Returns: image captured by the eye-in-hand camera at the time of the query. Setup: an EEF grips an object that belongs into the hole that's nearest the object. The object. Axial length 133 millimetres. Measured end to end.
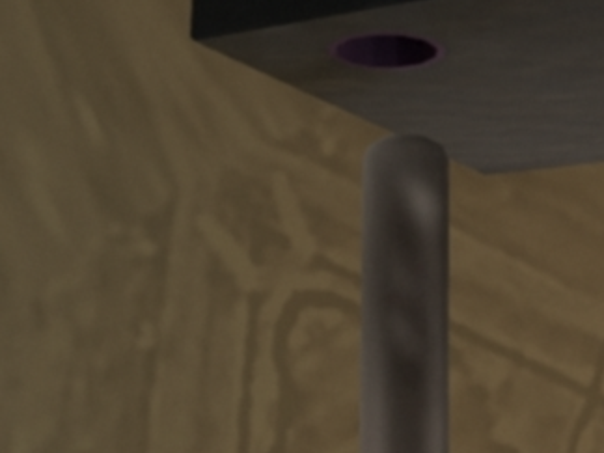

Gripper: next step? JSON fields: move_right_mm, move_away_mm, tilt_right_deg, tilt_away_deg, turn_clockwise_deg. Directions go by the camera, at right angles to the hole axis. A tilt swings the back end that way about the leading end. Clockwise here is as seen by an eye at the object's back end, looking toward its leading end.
{"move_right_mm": -2.4, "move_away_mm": -2.6, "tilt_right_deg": 0, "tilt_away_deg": -7, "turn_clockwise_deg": 0}
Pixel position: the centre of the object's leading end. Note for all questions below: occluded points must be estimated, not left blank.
(405, 133)
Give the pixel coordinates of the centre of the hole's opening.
(386, 52)
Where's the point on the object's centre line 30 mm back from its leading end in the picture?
(406, 351)
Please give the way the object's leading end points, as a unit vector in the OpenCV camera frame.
[-0.02, -0.99, 0.12]
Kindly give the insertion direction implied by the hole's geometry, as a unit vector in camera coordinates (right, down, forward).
[-0.03, -0.97, 0.23]
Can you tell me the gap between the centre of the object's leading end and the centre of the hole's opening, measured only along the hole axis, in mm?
11 mm
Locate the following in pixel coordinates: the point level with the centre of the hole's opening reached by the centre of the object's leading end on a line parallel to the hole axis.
(404, 58)
